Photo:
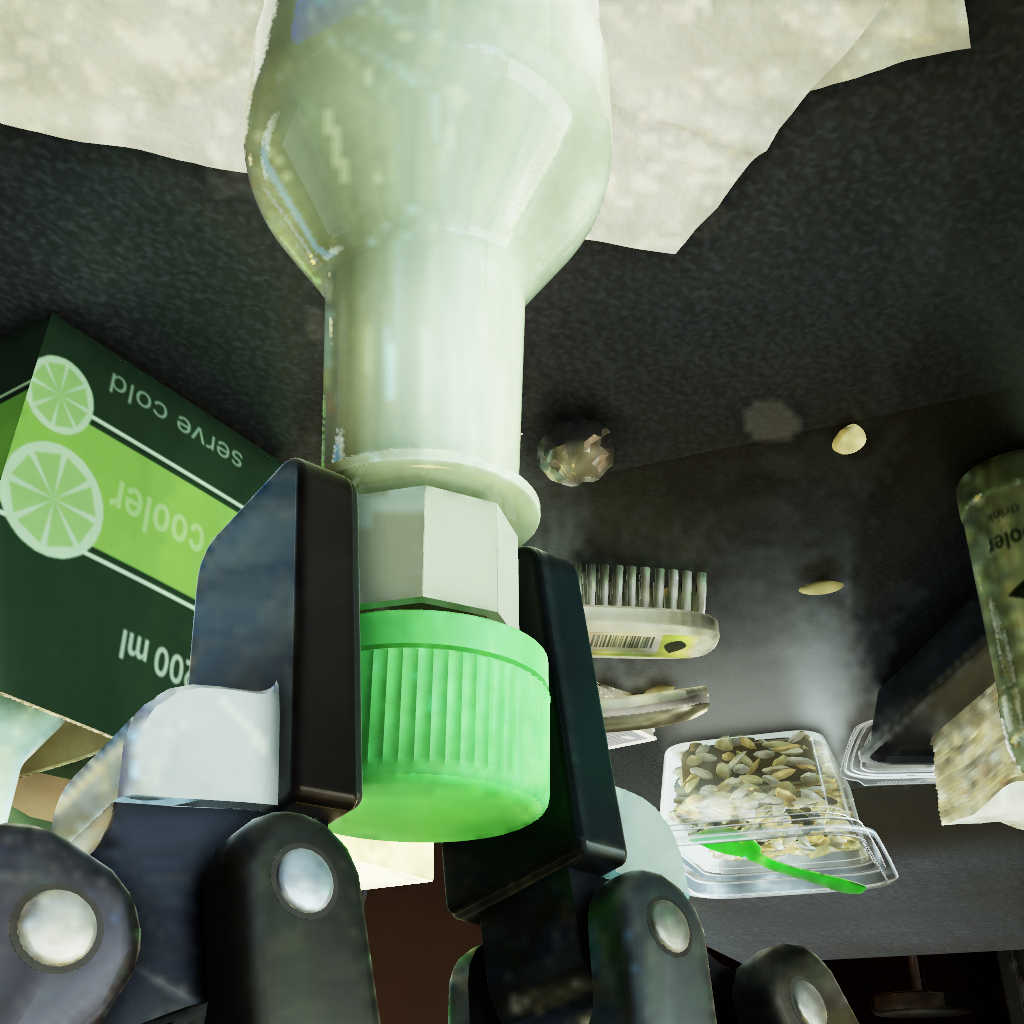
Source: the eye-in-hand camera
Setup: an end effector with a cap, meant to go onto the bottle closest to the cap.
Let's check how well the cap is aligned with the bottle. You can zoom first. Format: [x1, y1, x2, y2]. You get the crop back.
[200, 460, 610, 870]
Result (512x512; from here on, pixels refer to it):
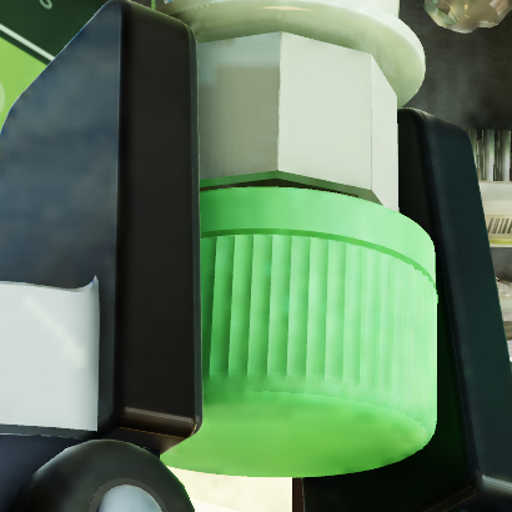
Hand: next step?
It's lined up and straight, so guide it straight on.
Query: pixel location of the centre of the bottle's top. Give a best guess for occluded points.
[271, 222]
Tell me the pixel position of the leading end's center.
[275, 250]
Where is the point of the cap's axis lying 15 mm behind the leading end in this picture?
[267, 432]
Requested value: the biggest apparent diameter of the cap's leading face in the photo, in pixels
320 px
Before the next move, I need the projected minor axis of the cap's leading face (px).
117 px
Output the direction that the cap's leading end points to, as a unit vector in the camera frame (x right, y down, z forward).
[0.00, -0.88, 0.48]
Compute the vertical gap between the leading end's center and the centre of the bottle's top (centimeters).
0.22 cm
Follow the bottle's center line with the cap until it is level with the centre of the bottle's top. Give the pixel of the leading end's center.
[276, 225]
